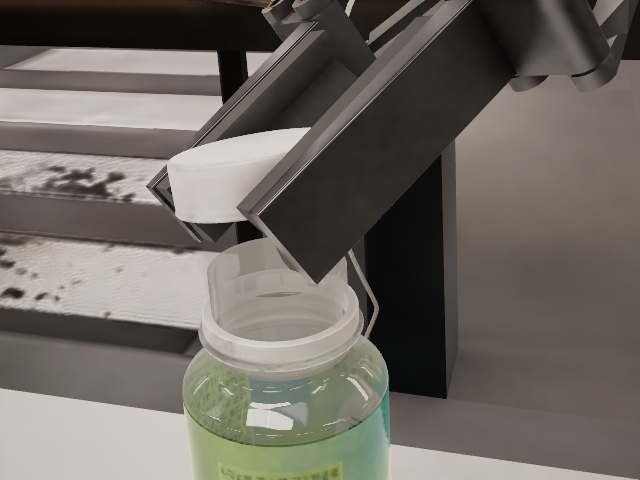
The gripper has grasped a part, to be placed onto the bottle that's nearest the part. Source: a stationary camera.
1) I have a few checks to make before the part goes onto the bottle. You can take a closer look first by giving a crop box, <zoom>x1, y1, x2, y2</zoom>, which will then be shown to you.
<zoom>180, 130, 440, 390</zoom>
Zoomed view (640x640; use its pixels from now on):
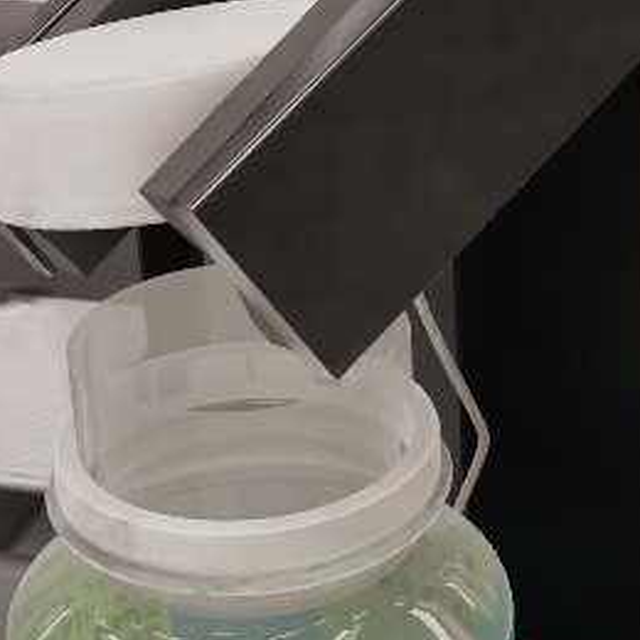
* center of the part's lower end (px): x=199, y=167
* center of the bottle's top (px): x=238, y=335
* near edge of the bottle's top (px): x=246, y=420
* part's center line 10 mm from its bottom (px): x=180, y=65
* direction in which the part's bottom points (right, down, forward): [0.16, 0.95, 0.27]
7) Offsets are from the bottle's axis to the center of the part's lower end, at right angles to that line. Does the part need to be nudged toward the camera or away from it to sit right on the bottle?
Away from it
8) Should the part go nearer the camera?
No
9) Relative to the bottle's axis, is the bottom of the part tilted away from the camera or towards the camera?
towards
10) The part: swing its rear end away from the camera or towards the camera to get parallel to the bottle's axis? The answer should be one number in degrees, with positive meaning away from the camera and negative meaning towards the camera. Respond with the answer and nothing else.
-10
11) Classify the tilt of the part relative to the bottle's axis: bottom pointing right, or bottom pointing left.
right
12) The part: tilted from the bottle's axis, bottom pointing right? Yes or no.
yes
